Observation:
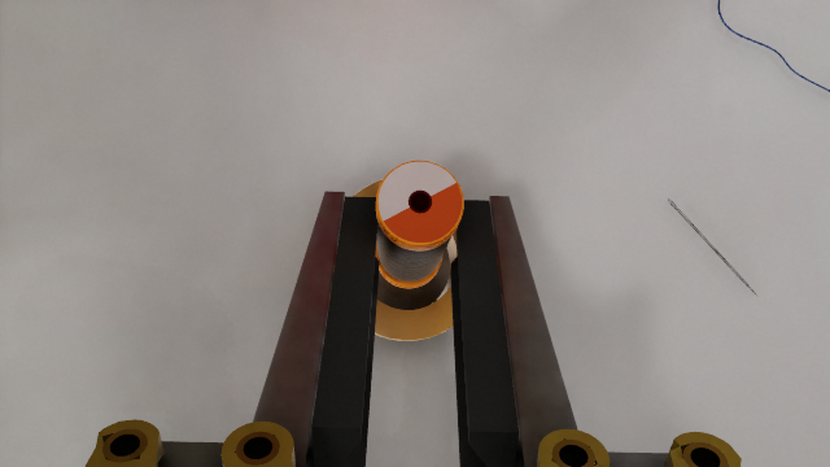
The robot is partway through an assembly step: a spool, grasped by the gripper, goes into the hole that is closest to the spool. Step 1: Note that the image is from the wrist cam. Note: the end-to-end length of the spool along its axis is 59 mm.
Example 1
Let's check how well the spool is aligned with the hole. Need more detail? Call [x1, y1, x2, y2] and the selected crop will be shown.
[320, 140, 510, 330]
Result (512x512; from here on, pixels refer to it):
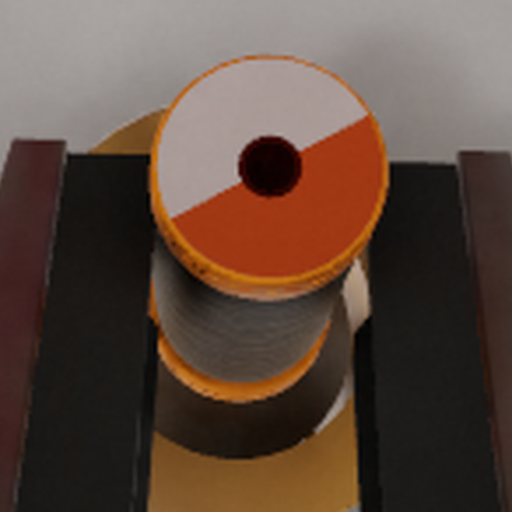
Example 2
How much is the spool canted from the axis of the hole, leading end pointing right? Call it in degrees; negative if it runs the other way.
0.8
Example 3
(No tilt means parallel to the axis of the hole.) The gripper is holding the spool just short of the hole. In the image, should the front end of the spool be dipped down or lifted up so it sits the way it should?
up
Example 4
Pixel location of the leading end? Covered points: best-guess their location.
(238, 313)
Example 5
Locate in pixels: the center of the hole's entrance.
(233, 316)
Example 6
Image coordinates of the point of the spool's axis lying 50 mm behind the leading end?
(264, 193)
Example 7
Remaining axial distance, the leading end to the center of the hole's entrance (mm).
Can't tell exactly when looking along the axis: probably 0 to 21 mm. A side view would settle it.
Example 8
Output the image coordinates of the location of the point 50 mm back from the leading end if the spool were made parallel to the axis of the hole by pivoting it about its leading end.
(273, 253)
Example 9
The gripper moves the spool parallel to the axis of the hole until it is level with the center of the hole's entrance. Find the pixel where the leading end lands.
(236, 317)
